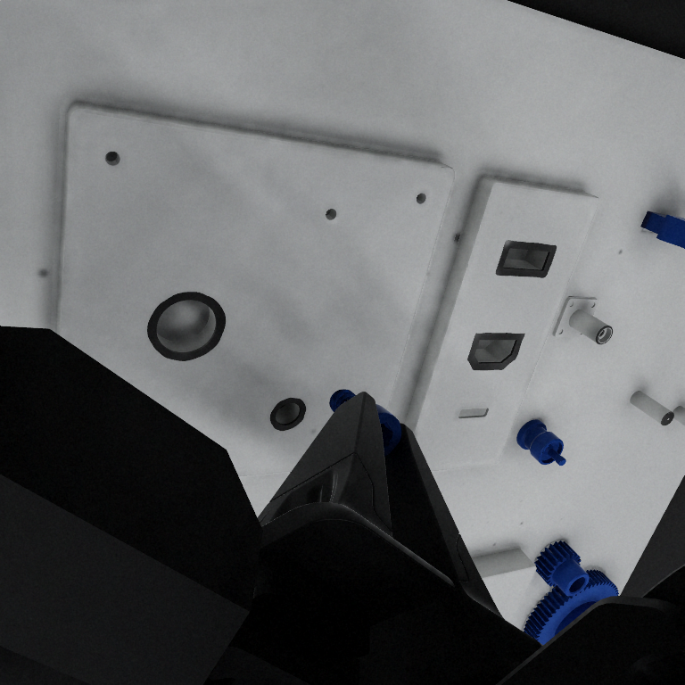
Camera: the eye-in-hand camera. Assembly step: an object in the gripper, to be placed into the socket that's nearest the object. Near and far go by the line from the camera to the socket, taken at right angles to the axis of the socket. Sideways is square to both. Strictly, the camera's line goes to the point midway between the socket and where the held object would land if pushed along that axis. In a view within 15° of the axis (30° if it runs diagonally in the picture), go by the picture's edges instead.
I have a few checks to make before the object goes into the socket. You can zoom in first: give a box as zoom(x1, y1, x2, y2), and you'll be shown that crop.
zoom(210, 280, 390, 460)
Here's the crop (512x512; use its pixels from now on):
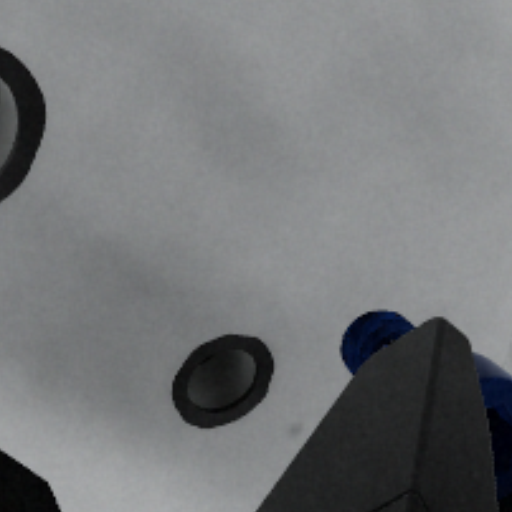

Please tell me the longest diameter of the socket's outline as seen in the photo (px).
76 px

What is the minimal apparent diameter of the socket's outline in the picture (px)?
57 px

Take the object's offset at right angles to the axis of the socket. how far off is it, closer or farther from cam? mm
closer, 7.1 mm

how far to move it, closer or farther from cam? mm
farther, 7.1 mm

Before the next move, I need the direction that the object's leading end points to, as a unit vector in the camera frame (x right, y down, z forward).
[-0.37, -0.24, 0.90]

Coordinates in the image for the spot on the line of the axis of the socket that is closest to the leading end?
(282, 472)

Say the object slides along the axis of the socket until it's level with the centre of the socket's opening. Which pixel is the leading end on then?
(309, 260)

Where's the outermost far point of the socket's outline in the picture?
(240, 404)

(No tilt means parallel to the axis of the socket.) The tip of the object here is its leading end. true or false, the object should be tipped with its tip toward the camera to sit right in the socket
true

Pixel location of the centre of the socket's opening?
(223, 381)
